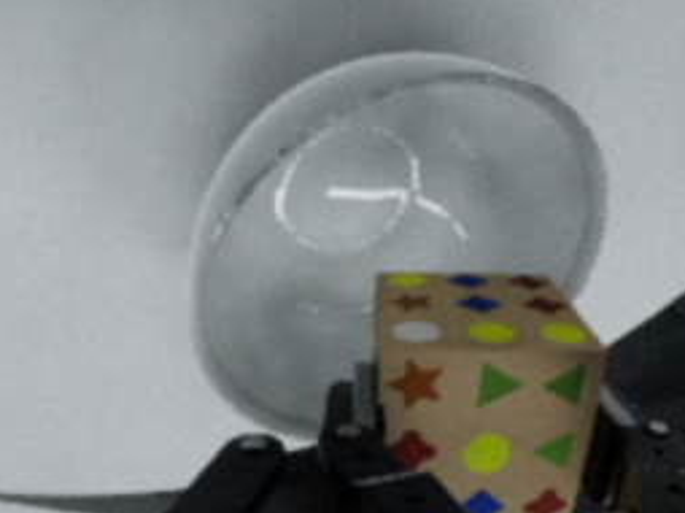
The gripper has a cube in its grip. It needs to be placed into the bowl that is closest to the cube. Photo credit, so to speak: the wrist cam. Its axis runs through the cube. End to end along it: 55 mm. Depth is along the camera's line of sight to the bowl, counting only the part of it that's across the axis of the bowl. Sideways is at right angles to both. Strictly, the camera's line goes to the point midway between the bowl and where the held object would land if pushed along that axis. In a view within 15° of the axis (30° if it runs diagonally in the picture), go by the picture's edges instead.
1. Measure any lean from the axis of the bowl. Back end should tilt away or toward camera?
away

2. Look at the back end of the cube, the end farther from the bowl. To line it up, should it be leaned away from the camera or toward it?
Away

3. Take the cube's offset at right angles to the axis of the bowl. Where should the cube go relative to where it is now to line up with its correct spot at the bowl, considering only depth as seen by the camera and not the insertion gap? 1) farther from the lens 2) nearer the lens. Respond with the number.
2

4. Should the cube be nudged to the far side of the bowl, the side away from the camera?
No

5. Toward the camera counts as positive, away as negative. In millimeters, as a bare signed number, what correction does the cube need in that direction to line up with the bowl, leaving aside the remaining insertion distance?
8.7

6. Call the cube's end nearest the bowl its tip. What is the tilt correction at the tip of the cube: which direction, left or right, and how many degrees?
Left, 7°

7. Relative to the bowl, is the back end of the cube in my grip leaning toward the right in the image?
No
